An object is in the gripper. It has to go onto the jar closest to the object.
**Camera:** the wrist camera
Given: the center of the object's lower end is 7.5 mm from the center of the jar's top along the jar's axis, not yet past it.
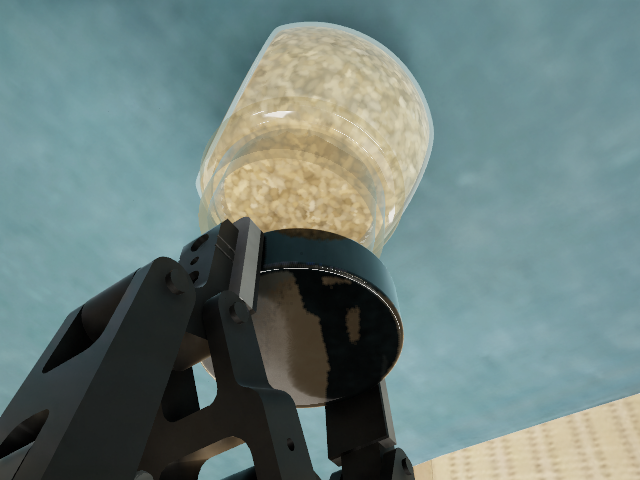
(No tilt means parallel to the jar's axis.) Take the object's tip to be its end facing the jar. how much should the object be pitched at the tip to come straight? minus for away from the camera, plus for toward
+2°

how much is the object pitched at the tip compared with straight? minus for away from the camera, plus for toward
-2°

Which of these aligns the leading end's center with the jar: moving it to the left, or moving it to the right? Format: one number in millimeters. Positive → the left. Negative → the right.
+9

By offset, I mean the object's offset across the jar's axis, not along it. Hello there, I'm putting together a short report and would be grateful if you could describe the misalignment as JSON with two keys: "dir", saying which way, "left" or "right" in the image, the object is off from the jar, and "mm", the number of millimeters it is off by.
{"dir": "right", "mm": 9}

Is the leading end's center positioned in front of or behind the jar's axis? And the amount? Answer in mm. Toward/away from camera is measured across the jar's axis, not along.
24 mm behind

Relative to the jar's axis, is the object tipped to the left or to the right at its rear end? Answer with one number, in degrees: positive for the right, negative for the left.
+7

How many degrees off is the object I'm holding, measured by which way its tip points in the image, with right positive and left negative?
-7°
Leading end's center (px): (300, 305)
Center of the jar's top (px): (290, 233)
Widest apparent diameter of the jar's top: 188 px
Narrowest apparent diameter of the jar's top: 147 px
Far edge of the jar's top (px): (275, 298)
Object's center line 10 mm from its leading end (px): (299, 326)
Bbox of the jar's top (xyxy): [199, 150, 383, 301]
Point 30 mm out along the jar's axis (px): (272, 298)
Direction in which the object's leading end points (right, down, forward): [-0.01, -0.60, 0.80]
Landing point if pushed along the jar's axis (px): (303, 290)
